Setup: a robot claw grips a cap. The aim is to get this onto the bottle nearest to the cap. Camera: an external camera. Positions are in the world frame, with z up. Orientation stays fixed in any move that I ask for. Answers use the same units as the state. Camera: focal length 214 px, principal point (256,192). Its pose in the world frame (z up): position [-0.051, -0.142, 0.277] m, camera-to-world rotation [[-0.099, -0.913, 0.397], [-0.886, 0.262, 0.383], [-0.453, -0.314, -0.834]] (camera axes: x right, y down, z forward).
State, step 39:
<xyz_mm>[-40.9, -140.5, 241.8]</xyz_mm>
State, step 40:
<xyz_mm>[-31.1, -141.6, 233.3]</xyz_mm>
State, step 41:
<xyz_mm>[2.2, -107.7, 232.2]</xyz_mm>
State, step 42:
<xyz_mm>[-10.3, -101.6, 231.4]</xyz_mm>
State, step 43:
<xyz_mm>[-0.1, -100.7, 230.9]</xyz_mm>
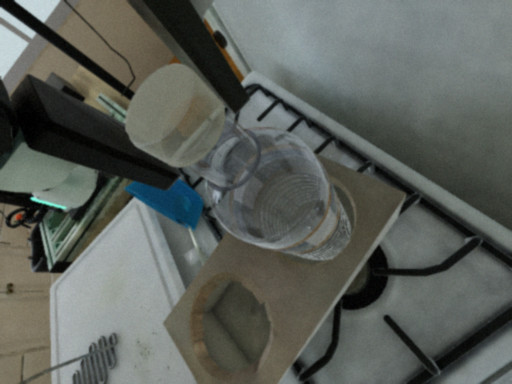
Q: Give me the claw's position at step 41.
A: [2.2, -107.7, 232.2]
